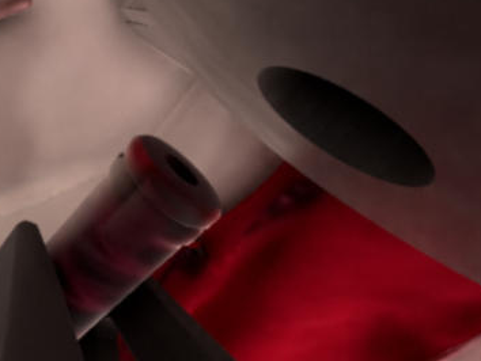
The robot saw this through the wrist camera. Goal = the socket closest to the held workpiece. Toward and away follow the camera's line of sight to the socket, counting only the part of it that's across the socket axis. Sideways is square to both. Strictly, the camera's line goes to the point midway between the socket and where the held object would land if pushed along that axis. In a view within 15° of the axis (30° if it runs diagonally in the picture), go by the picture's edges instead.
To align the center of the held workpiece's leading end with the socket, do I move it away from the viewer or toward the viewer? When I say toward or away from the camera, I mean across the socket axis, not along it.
Toward
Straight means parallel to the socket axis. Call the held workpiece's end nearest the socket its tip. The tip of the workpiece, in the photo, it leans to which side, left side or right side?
right
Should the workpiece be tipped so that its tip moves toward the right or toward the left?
Its tip should move toward the left.
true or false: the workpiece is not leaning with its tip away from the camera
true
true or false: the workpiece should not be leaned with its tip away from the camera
false
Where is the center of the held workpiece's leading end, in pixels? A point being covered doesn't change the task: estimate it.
[181, 169]
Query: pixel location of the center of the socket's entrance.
[329, 125]
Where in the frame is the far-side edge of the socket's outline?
[305, 137]
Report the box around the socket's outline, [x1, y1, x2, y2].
[257, 66, 435, 187]
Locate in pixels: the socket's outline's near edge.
[371, 104]
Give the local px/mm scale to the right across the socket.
9.3
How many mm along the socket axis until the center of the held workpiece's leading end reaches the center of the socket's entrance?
16.3 mm
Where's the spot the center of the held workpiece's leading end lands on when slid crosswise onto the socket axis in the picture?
[233, 220]
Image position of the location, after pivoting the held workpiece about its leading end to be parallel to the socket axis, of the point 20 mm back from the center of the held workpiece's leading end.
[95, 257]
